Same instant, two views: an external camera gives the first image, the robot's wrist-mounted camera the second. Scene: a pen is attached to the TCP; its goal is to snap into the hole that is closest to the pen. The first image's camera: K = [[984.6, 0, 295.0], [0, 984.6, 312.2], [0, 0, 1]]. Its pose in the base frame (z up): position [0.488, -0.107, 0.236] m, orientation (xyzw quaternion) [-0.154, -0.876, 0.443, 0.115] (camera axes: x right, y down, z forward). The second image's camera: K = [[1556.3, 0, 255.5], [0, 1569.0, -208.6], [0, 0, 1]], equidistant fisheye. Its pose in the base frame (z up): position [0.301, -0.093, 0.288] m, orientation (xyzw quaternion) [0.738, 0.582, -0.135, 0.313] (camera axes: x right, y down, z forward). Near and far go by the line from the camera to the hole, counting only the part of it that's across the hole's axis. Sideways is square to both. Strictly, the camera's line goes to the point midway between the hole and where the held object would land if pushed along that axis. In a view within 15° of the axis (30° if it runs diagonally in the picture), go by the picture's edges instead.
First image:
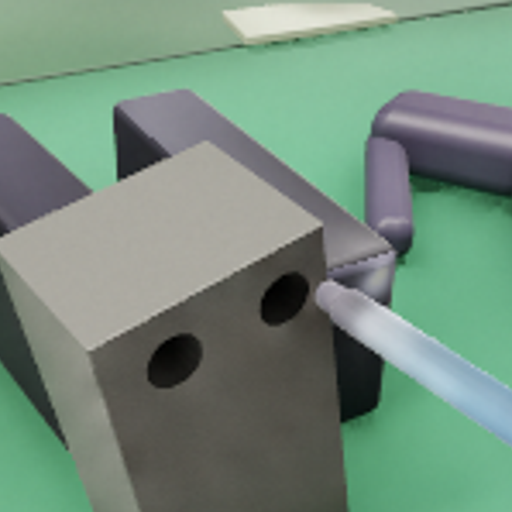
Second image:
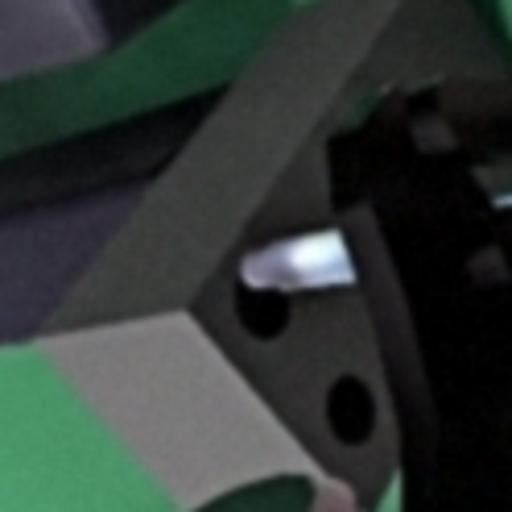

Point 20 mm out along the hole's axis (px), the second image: [349, 284]
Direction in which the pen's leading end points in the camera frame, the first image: [-0.59, -0.42, 0.69]
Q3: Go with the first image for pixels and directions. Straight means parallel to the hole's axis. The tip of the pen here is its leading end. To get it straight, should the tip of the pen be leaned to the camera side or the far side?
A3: Lean it 5° to the camera side.
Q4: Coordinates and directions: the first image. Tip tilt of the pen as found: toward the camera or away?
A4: As found, the tip is tilted 5° away from the camera.
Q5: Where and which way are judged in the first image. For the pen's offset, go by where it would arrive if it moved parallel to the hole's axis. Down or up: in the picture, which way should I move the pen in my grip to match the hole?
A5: down
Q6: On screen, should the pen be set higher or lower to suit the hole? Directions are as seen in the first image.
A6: lower
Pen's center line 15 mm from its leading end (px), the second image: [315, 259]
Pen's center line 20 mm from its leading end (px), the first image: [390, 336]
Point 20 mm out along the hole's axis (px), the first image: [346, 350]
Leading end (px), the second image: [255, 268]
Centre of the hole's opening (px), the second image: [262, 303]
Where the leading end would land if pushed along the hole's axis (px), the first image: [312, 282]
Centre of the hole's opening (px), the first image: [284, 299]
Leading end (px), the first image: [325, 293]
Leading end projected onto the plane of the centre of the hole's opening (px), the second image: [237, 273]
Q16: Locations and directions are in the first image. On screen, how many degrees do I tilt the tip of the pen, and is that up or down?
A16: 3°, up
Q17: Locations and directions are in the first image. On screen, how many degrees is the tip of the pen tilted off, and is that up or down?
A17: 3°, down
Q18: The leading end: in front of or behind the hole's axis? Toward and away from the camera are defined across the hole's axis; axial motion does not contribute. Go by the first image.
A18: Behind
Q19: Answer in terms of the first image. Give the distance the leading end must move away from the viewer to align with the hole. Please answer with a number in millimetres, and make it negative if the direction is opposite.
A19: -3.6
